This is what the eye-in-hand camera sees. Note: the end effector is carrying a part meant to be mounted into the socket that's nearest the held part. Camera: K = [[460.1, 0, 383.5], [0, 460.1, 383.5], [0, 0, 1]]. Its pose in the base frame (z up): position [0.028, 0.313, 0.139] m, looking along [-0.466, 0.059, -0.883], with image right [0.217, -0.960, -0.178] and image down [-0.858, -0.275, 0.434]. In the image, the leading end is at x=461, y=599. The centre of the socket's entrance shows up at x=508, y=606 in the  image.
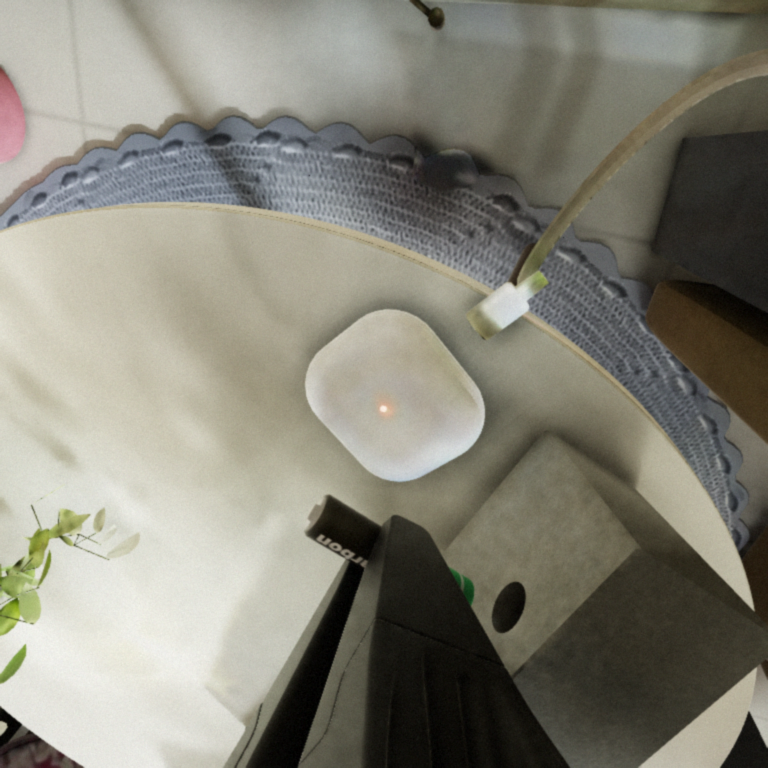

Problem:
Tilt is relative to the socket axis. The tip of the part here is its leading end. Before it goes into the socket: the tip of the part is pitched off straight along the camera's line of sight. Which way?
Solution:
Away from the lens

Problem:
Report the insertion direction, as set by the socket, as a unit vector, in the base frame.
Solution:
[-0.33, -0.94, 0.00]

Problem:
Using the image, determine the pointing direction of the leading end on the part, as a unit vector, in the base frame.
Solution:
[-0.42, -0.90, -0.11]

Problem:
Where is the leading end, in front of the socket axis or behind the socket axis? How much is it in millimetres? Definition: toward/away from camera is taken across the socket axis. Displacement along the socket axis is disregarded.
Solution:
in front, 1.0 mm

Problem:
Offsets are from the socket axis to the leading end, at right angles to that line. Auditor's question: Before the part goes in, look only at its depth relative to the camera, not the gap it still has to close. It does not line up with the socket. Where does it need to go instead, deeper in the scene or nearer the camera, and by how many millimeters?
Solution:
Deeper in the scene, 1.0 mm

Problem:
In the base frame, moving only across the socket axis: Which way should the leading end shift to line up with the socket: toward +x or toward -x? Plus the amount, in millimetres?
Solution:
+x, 2.4 mm

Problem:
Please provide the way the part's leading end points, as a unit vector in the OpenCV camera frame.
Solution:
[0.79, 0.56, 0.24]

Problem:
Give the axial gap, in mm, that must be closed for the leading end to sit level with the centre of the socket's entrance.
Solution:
12.5 mm

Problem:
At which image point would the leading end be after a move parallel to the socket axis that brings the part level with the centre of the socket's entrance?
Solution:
x=502, y=624

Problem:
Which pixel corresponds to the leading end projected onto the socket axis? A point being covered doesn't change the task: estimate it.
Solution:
x=468, y=581

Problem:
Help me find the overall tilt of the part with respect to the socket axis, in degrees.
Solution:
8 degrees
